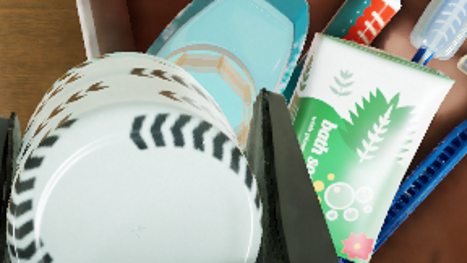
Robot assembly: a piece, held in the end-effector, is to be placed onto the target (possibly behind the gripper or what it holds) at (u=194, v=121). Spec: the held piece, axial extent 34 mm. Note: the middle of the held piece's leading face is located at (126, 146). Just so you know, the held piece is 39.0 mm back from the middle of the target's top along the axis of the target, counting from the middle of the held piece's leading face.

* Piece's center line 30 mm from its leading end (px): (135, 218)
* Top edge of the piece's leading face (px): (126, 51)
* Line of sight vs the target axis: 12 degrees
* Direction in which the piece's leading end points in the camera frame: [-0.10, -0.12, 0.99]
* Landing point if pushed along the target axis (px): (155, 104)
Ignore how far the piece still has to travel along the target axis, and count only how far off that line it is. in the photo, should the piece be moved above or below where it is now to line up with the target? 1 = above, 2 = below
2
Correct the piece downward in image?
Yes
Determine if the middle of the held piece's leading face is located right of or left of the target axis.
Left
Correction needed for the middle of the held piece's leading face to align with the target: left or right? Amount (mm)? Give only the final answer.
Right, 8.8 mm
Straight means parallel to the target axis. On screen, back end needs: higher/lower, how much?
Higher, 3°
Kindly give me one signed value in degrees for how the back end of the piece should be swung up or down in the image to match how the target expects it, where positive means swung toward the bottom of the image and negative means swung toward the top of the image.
-3°
